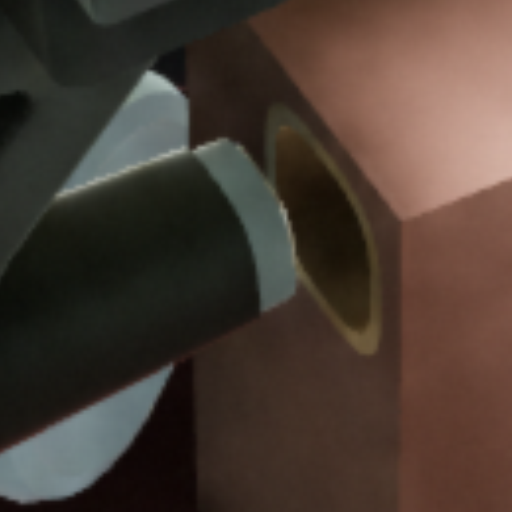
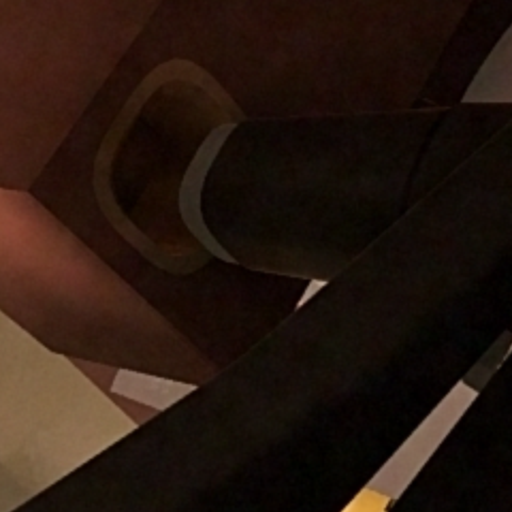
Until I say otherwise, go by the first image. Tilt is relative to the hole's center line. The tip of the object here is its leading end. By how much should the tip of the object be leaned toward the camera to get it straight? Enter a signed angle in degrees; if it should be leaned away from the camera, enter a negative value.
-4°
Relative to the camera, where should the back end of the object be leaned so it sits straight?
Toward the camera
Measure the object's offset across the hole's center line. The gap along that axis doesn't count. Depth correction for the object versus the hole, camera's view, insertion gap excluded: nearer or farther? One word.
nearer
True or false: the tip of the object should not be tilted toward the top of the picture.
True
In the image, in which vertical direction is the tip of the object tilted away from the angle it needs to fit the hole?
Up
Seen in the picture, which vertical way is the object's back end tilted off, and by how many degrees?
Down, 2°
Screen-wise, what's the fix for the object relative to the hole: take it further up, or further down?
Take it further down on the screen.
